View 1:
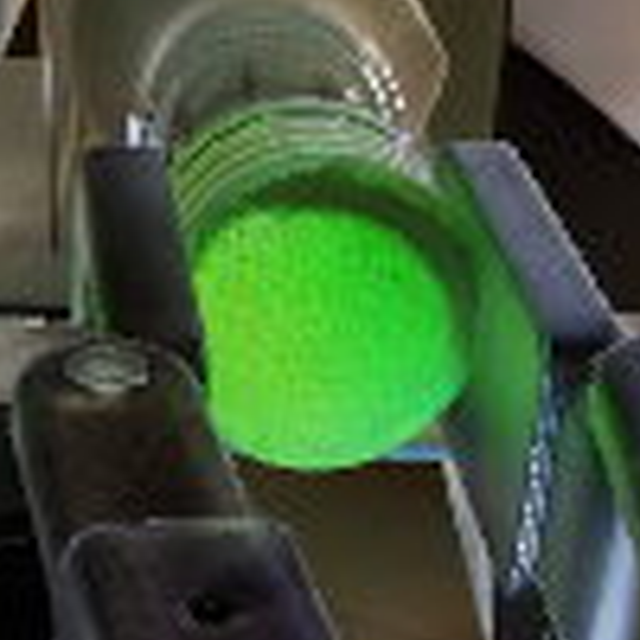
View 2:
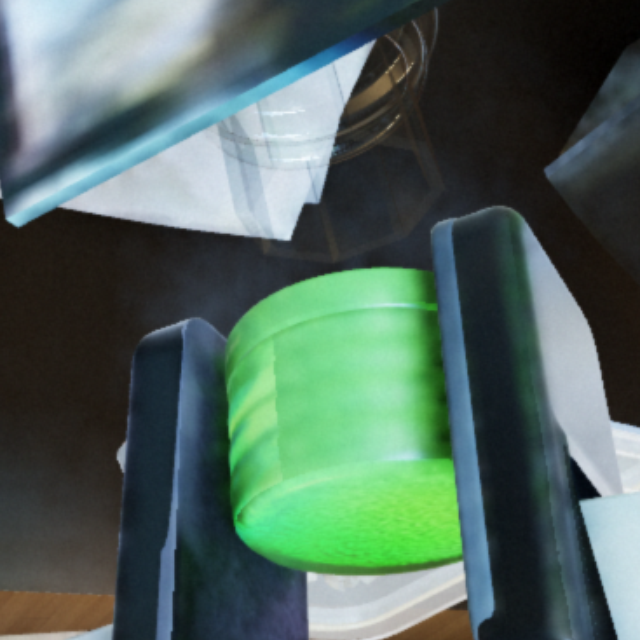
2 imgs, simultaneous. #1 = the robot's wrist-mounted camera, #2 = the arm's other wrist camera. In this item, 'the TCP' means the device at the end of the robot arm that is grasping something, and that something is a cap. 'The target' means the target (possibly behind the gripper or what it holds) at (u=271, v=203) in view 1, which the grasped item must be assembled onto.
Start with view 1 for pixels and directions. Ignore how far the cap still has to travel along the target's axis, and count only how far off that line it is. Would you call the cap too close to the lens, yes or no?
Yes
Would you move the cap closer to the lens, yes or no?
No
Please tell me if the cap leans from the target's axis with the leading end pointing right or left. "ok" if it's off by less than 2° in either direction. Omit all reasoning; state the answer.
Left
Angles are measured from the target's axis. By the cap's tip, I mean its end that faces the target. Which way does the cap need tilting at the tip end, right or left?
Right
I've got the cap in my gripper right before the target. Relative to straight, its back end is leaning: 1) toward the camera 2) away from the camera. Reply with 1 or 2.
2
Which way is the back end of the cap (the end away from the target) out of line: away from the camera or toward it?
Away from the camera
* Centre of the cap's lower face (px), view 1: [292, 244]
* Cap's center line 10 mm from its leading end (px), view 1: [312, 289]
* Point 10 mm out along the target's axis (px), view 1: [273, 237]
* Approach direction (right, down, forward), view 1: [0.12, -0.28, 0.95]
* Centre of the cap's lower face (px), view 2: [367, 344]
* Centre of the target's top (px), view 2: [341, 200]
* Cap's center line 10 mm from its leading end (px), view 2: [377, 444]
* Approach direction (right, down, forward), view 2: [-0.18, -0.82, 0.55]
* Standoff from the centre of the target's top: 15.2 mm
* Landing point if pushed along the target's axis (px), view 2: [333, 212]
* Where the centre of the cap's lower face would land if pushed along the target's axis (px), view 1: [287, 192]
